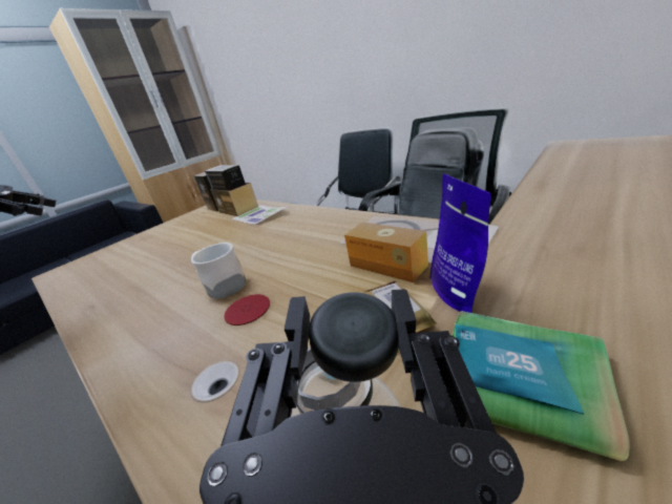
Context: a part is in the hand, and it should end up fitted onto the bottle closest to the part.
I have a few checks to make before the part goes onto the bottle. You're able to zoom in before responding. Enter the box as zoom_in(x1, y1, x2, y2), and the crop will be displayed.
zoom_in(210, 240, 430, 460)
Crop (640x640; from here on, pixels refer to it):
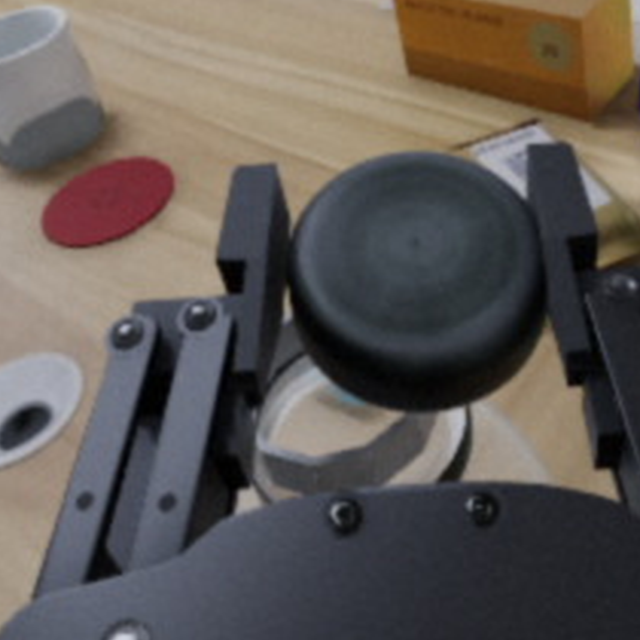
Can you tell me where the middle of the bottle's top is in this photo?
[332, 371]
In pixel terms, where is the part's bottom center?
[418, 289]
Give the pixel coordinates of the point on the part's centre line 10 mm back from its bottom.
[416, 253]
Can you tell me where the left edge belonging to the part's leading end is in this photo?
[292, 319]
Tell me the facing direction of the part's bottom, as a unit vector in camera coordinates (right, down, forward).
[0.07, 0.75, 0.65]
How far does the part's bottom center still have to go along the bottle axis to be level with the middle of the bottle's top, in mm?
16.8 mm
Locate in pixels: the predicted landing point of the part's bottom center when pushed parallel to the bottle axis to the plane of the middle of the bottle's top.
[433, 361]
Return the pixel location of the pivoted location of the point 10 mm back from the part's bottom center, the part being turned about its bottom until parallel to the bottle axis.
[407, 243]
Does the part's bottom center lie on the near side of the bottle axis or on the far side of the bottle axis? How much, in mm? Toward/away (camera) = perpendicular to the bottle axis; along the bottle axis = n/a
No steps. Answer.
4.1 mm to the near side
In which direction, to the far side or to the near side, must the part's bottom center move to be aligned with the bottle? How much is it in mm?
4.1 mm to the far side
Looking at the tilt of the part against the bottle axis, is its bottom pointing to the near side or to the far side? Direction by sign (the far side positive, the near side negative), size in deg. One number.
14
